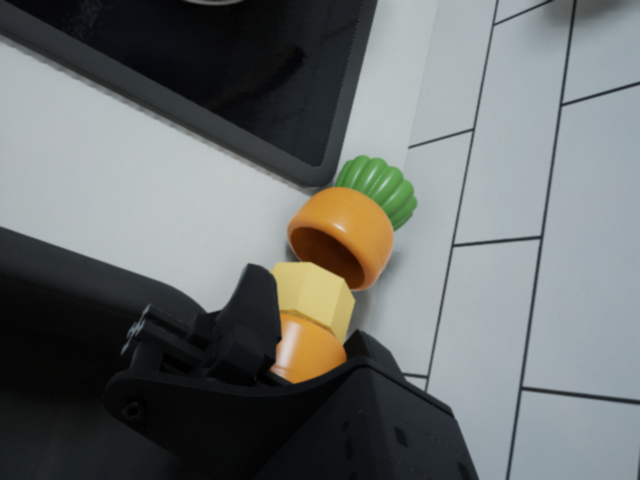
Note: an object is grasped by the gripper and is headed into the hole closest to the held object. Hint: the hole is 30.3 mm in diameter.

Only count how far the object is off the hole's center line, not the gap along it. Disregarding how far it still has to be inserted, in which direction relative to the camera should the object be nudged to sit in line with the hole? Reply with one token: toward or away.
away
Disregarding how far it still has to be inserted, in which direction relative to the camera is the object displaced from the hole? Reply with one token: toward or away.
toward
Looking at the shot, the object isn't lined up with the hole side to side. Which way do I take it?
Left
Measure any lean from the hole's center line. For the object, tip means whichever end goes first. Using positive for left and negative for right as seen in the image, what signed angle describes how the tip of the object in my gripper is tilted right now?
16°
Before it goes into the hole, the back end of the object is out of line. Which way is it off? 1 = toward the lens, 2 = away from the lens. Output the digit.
1
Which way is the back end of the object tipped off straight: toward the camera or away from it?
The back end is tipped toward the camera.
